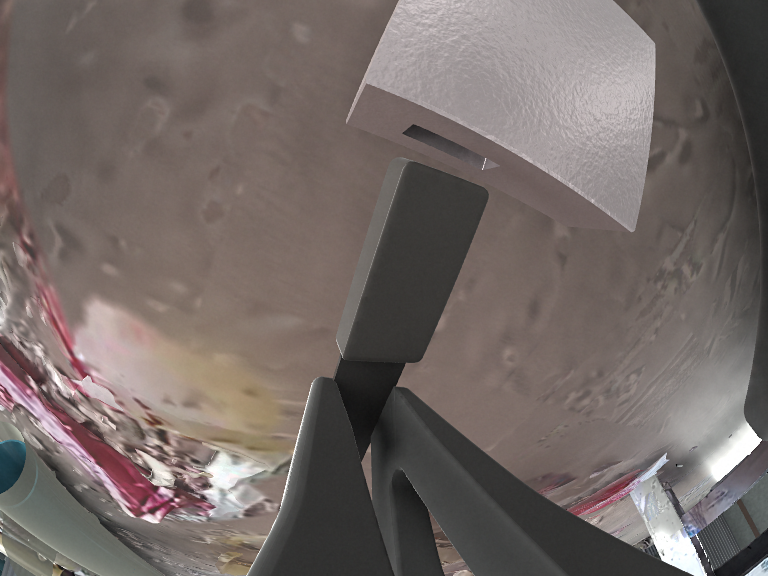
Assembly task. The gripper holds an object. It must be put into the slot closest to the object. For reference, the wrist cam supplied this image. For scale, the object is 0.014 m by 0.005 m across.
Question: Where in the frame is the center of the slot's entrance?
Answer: (451, 148)
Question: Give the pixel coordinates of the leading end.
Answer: (444, 171)
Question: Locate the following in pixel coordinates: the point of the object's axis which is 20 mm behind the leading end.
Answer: (397, 301)
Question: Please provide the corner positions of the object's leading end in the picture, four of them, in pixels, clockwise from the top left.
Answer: (391, 154), (406, 158), (473, 183), (492, 190)
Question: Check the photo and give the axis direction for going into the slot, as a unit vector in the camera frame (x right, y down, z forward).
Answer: [0.32, -0.94, -0.12]
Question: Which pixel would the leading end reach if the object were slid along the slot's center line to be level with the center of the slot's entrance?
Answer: (455, 136)
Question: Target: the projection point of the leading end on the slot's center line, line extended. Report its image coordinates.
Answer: (440, 180)
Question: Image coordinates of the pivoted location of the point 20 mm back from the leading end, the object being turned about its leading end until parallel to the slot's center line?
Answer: (396, 311)
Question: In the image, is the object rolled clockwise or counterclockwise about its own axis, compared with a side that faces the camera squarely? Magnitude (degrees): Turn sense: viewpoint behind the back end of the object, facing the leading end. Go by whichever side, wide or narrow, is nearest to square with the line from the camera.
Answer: 31° clockwise
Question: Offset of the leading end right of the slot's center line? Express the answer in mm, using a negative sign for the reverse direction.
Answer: 0
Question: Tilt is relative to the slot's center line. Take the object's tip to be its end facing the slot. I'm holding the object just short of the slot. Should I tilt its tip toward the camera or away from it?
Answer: Away from the camera.
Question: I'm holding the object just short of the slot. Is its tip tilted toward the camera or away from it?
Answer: Toward the camera.
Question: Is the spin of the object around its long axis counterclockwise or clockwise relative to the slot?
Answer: Clockwise
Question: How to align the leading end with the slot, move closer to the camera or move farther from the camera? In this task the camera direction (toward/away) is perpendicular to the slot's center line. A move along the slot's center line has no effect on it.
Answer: Farther
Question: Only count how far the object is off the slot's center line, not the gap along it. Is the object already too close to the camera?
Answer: Yes
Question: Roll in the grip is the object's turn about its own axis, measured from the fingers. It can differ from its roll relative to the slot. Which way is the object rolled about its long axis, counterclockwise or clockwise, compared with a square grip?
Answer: Clockwise
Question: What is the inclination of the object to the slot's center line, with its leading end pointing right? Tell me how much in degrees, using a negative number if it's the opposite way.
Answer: 1
